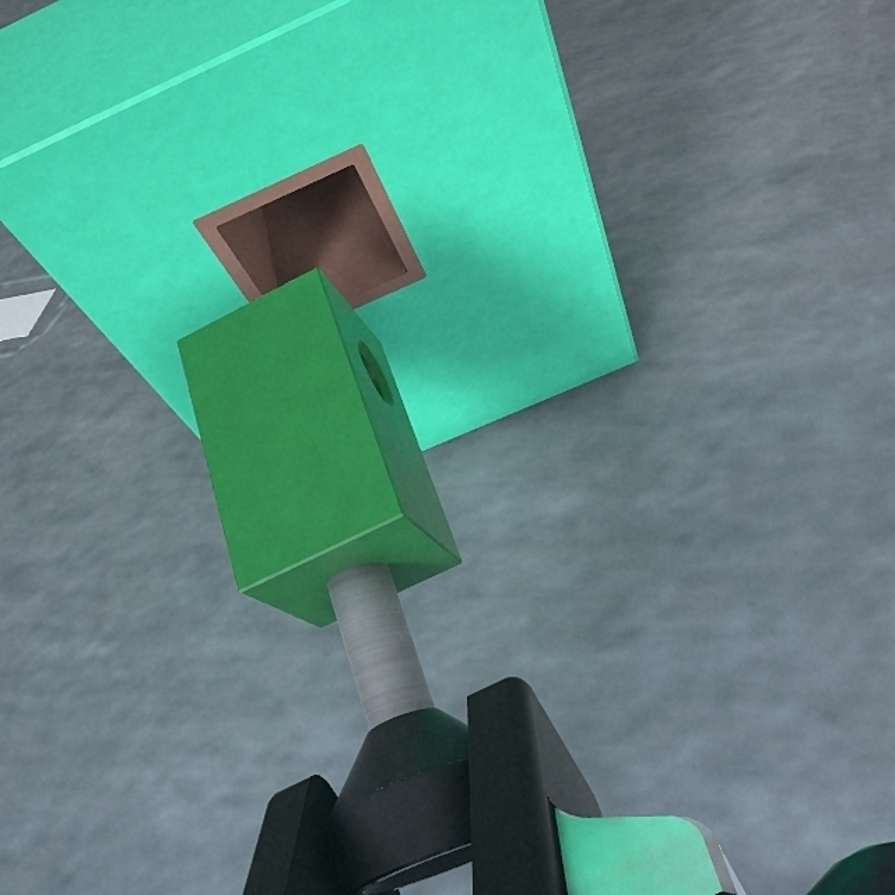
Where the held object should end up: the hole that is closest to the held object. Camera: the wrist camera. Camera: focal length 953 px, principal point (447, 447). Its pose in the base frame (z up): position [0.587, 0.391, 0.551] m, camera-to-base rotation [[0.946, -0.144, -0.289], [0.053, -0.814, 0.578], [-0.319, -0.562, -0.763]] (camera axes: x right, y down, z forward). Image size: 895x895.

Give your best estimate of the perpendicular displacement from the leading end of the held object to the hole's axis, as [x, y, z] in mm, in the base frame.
[6.9, 2.2, -2.3]
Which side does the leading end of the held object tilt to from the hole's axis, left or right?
Left
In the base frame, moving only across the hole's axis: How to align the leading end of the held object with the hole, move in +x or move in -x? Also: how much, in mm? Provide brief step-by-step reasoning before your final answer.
Move right ≈ 7.6 mm, along [0.92, 0.29, -0.28]
Move away from the camera ≈ 0.2 mm, along [-0.27, -0.08, -0.96]
x: 7.6 × 0.92 + 0.2 × -0.27 = 6.9 mm
Final answer: +x, 6.9 mm
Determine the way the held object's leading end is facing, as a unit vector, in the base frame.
[-0.32, 0.92, 0.22]
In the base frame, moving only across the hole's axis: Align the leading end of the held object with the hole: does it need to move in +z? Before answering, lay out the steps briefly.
Move right ≈ 7.6 mm, along [0.92, 0.29, -0.28]
Move away from the camera ≈ 0.2 mm, along [-0.27, -0.08, -0.96]
z: 7.6 × -0.28 + 0.2 × -0.96 = -2.3 mm
Final answer: No
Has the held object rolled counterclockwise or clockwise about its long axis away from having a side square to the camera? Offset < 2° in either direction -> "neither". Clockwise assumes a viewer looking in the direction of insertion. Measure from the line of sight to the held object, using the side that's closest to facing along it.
Counterclockwise
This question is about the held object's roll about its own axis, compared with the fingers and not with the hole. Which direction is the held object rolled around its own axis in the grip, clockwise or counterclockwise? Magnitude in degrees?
Clockwise, 1°
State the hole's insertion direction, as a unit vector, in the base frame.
[-0.30, 0.95, 0.00]
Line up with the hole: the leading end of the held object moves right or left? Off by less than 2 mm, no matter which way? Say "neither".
Right
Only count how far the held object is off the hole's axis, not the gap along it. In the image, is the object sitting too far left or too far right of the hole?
Left
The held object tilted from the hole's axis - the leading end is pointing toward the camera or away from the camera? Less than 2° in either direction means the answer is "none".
Toward
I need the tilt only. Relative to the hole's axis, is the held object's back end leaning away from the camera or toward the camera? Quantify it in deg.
Away, 12°
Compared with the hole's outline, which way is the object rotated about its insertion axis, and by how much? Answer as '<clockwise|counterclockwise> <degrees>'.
counterclockwise 4
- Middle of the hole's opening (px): (316, 251)
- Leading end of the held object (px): (284, 340)
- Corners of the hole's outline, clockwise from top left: (215, 227), (353, 163), (408, 272), (284, 327)
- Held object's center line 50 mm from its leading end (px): (386, 667)
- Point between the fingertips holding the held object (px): (437, 797)
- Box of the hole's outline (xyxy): [215, 163, 408, 327]
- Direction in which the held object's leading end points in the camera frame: [-0.32, -0.83, 0.46]
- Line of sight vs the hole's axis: 37°
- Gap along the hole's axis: 19.2 mm
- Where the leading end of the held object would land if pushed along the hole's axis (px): (268, 259)
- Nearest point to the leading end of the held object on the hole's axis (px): (336, 331)
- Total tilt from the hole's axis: 13°
